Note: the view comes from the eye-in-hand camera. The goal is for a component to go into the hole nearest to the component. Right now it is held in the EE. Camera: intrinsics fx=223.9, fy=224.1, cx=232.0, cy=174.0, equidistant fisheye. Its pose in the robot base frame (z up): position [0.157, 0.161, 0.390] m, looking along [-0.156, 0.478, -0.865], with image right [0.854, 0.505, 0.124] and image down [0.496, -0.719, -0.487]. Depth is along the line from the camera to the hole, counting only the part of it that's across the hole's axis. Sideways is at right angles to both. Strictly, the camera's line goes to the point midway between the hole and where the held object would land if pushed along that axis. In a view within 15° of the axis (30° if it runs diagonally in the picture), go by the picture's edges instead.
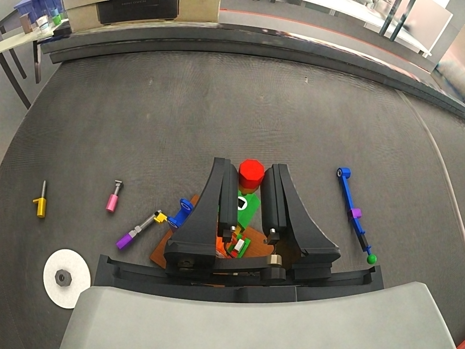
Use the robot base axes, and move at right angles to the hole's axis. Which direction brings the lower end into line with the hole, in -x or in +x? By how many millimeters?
-x, 0.5 mm
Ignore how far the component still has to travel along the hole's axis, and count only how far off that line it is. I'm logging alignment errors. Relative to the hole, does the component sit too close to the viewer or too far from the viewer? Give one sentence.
It sits too close to the viewer.
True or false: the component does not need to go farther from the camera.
False
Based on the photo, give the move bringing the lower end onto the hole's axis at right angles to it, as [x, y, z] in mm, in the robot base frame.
[-0.5, 2.7, 0.0]
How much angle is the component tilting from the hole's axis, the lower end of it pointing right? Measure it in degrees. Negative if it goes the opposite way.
2
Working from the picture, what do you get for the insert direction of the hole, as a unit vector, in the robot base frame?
[0.00, 0.00, -1.00]
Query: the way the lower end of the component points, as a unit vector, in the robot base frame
[0.03, -0.02, -1.00]
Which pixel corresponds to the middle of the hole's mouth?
(240,203)
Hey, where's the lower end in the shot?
(243,194)
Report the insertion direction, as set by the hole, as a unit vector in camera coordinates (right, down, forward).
[-0.12, 0.49, 0.86]
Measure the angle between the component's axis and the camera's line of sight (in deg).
28 deg
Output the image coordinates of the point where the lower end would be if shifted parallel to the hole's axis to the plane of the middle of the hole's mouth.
(239,205)
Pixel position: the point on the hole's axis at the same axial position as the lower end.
(244,191)
